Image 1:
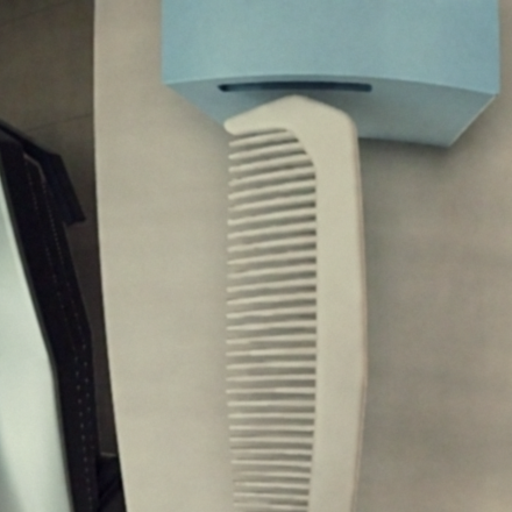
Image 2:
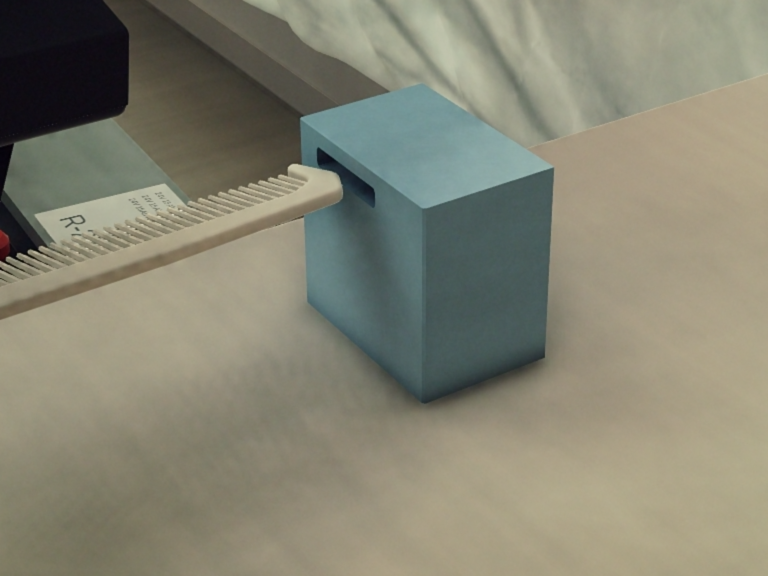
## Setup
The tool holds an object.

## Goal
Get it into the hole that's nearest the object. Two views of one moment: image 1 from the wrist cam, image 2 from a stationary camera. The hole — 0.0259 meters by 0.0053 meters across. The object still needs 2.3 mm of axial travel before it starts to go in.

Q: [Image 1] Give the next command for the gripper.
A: Twist the object 8° clockwise, as seen from its back end. Then guide it straight in.
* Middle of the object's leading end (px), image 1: x=293, y=96
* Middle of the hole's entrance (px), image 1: x=294, y=85
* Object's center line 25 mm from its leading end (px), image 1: x=292, y=226
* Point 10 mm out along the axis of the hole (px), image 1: x=294, y=135
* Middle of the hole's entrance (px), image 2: x=345, y=177
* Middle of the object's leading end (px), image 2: x=336, y=177
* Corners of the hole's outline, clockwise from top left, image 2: x=316, y=145, x=375, y=189, x=375, y=209, x=317, y=165
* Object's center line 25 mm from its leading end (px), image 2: x=241, y=207
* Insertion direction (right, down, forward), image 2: [0.84, -0.29, 0.45]
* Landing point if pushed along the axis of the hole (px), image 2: x=345, y=175
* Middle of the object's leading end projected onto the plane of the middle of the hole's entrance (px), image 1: x=293, y=84
